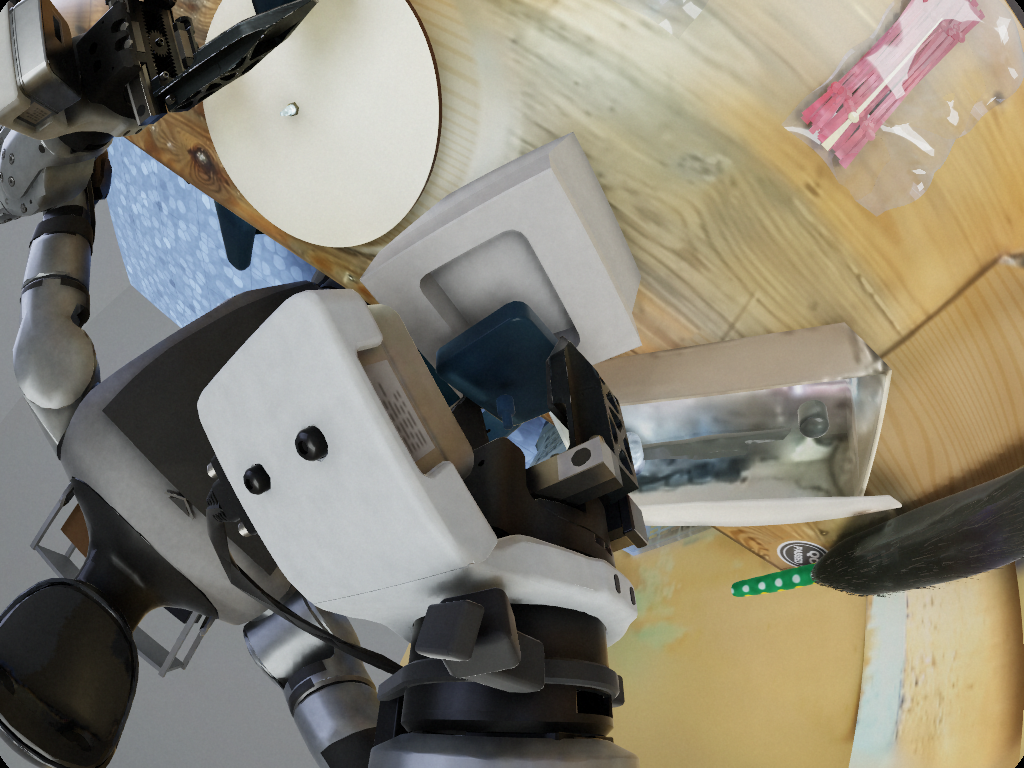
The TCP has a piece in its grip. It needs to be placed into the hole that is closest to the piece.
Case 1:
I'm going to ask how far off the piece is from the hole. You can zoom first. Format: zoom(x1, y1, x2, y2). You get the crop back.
zoom(350, 160, 700, 510)
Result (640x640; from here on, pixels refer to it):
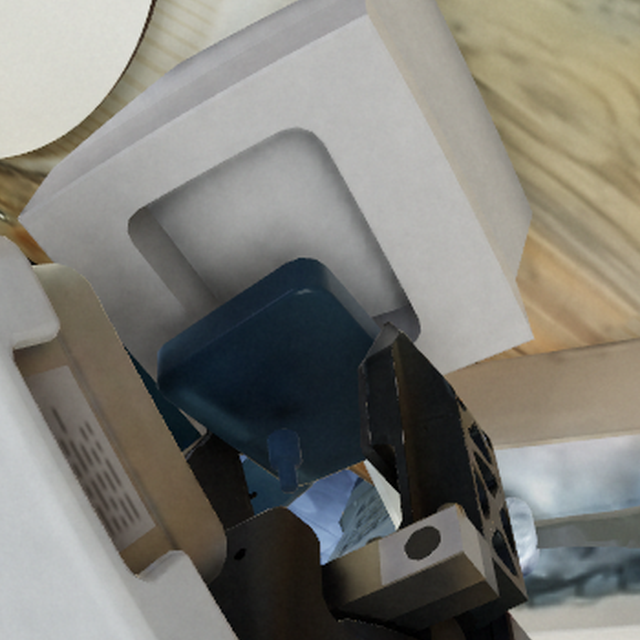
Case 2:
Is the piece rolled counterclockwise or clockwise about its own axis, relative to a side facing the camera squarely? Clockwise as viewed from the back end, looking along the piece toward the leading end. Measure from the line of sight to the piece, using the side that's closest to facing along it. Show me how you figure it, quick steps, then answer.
Across its leading end, its midline runs from (228, 416) to (383, 325)
Square to the camera, that would run from (208, 388) to (397, 357)
So it's rolled about 29° counterclockwise
Answer: Counterclockwise
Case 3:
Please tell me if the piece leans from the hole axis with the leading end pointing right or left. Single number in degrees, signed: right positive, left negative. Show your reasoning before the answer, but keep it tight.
Leading end at (302, 373)
30 mm back along its center line: (319, 472)
If it were straight, that would be at (296, 461)
The difference has a component of 23.6 px right
At about 4.65 px/mm, that's 23.6 / 4.65 = 5.1 mm
Its back end leans asin(5.1 / 30) = 10° that way, so its leading end points left
Answer: -10
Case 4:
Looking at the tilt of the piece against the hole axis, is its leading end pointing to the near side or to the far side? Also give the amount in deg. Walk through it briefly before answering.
If it were straight, the piece would be seen about 39° from end-on
It's seen about 46° from end-on
Its back end leans 46 - 39 = 7° to the far side, so its leading end points to the near side
Answer: Near side, 7°
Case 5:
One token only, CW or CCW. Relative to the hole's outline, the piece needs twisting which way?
CW
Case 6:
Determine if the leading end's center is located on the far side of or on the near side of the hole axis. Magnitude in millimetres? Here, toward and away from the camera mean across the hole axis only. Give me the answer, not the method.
Far side, 19.0 mm
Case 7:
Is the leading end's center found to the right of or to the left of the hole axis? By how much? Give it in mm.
Right, 7.0 mm
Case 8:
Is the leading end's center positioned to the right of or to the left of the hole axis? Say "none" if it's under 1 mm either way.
Right
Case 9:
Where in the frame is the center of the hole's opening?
(281, 278)
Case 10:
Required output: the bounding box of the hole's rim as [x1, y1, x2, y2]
[128, 127, 421, 389]
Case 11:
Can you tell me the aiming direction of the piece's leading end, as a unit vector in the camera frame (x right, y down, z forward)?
[-0.11, -0.75, 0.66]
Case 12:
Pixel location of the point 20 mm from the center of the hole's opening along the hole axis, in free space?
(276, 326)
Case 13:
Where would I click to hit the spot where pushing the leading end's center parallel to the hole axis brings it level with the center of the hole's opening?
(304, 344)
